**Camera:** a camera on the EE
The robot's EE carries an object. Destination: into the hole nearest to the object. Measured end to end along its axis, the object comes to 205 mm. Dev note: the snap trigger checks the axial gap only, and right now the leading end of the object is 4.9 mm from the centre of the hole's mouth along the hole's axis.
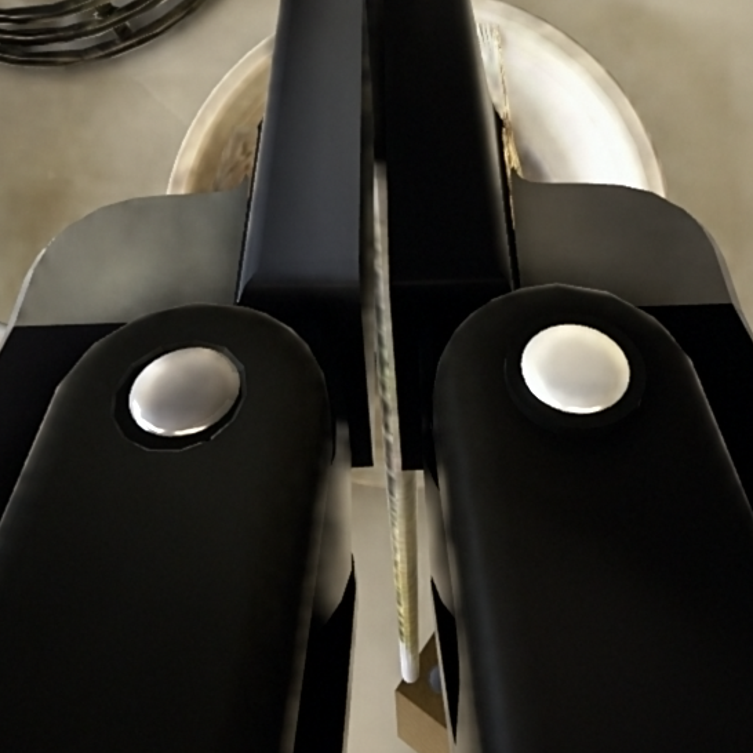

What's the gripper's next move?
Swing the object's tail end 3.8° away from the camera, pivoting on its leading end. Shift the object 8 mm right. Then push it straight in.

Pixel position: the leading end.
[410, 673]

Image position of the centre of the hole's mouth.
[441, 678]

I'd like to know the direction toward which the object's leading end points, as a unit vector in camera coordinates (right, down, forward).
[-0.01, 0.70, 0.72]

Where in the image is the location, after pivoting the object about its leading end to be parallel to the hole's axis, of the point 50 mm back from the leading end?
[408, 587]

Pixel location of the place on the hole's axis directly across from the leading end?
[442, 671]
